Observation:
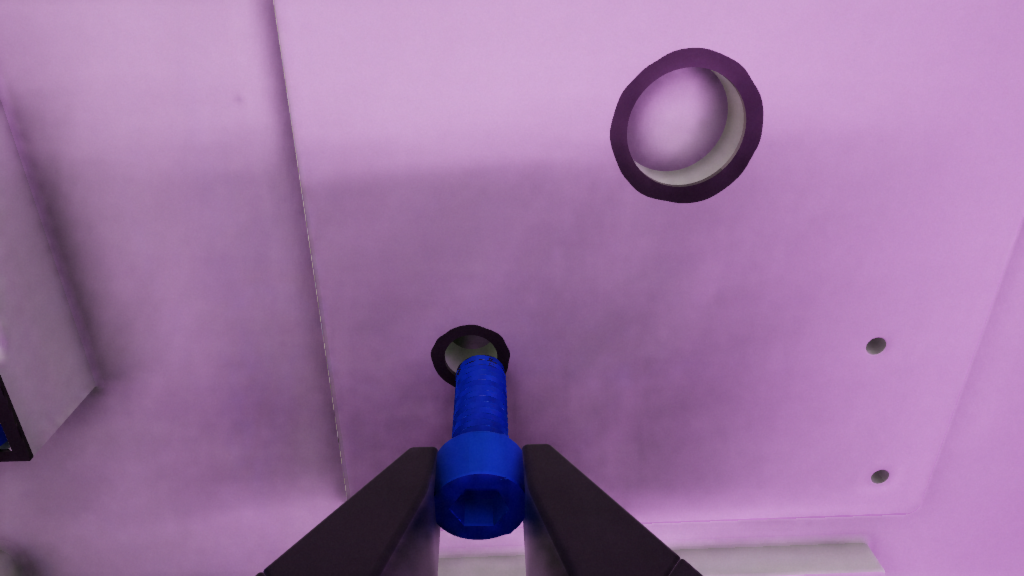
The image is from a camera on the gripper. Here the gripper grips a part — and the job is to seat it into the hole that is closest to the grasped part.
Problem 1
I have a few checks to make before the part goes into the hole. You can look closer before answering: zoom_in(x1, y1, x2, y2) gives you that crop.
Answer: zoom_in(350, 290, 580, 520)
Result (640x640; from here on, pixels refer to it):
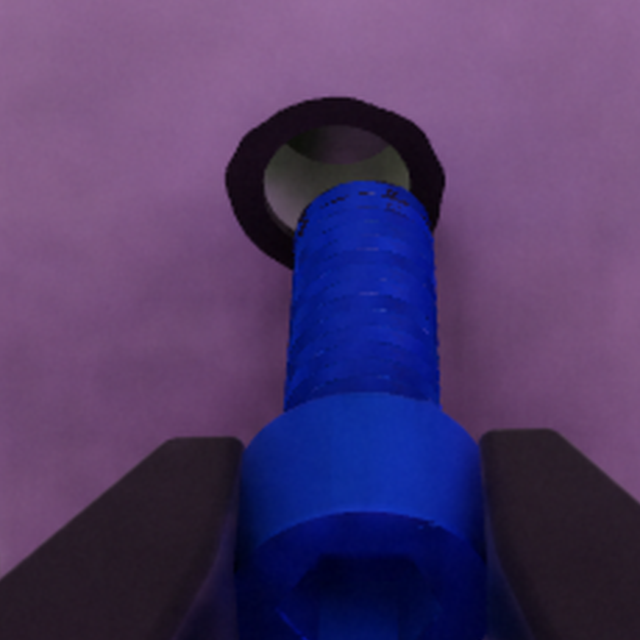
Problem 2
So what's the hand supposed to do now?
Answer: Swing the part's rear end 5 degrees toward the camera, pivoting on its leading end. Move the part 2 mm left and 3 mm toward the camera. Then push it straight in.
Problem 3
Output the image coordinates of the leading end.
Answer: [363, 234]
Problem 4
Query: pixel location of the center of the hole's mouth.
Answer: [336, 189]
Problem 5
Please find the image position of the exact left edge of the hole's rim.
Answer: [262, 188]
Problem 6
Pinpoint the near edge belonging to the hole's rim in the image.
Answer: [337, 124]
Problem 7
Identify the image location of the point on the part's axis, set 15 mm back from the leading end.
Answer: [368, 412]
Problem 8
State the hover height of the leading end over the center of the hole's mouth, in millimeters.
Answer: 1
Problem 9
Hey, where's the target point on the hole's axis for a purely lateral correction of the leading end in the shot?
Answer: [336, 198]
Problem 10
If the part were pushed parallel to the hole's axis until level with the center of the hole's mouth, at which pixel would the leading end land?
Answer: [363, 225]
